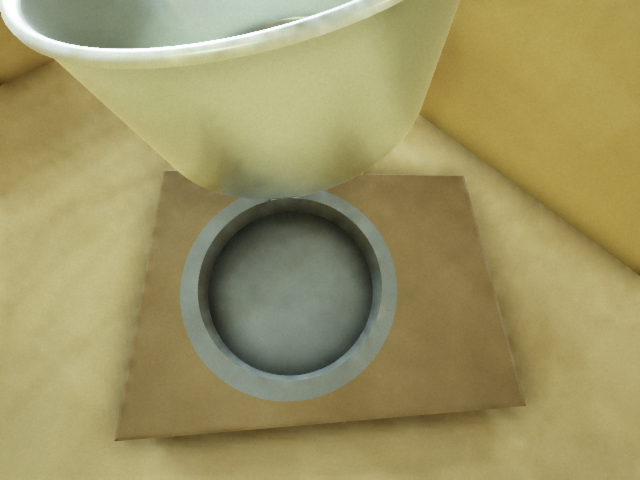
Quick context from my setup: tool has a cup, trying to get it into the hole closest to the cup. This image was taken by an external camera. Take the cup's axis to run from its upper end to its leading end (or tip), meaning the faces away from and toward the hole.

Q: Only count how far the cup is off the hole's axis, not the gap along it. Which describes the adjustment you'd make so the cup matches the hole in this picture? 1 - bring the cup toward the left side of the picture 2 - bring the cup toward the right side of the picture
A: 2
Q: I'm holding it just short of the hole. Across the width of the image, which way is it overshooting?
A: To the left.
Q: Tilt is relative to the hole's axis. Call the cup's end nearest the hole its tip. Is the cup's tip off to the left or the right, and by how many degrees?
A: The right, 12°
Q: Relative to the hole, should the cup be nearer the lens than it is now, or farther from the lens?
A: Nearer
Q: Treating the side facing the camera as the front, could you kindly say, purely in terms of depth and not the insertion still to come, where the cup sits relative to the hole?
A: Behind it
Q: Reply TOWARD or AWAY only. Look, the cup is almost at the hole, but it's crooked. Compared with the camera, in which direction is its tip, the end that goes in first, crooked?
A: TOWARD
